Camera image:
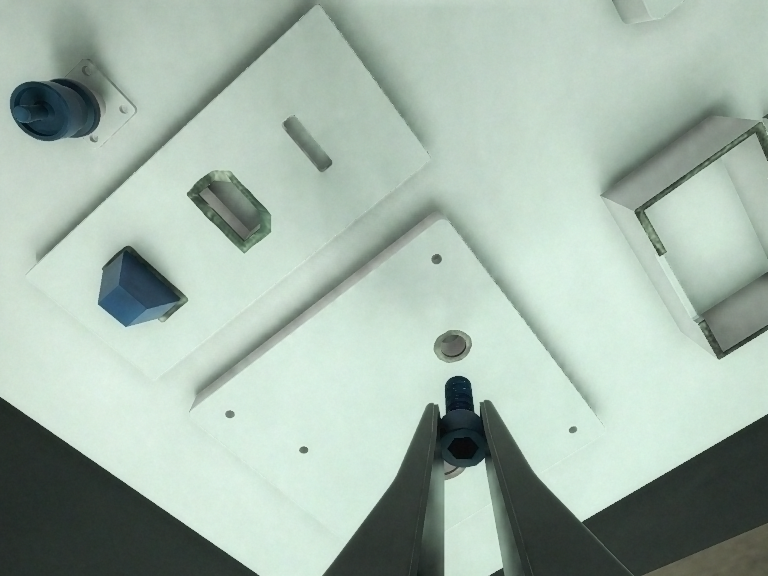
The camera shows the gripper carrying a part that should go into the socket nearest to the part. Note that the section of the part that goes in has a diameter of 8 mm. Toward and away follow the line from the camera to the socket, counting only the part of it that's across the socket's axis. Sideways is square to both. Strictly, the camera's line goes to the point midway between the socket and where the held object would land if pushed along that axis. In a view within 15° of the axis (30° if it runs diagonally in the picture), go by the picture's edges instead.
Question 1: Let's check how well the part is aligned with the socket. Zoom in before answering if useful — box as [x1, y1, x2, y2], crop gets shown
[370, 300, 540, 470]
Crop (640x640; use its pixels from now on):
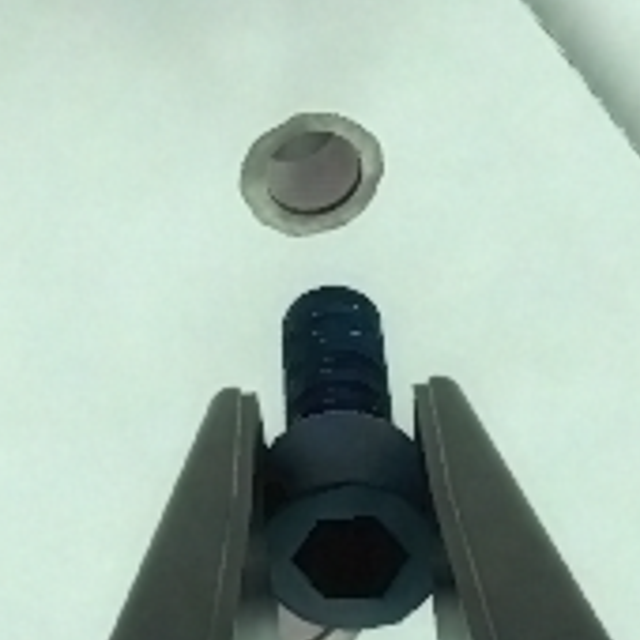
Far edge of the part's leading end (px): [347, 365]
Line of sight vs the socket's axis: 33°
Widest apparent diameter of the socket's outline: 98 px
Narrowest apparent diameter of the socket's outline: 83 px
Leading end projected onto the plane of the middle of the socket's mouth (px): [283, 196]
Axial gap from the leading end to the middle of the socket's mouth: 2.0 cm
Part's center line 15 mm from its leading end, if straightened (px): [376, 443]
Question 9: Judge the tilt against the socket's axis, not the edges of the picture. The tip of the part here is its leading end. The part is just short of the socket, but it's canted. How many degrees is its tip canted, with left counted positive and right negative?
-9°
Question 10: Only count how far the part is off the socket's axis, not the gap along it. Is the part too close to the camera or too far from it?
Too far
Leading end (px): [331, 324]
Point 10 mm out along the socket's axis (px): [338, 232]
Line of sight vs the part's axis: 33°
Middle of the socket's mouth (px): [314, 173]
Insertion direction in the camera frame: [-0.08, -0.40, 0.91]
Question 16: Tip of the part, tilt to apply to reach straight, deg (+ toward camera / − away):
6°
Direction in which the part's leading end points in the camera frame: [0.10, -0.37, 0.93]
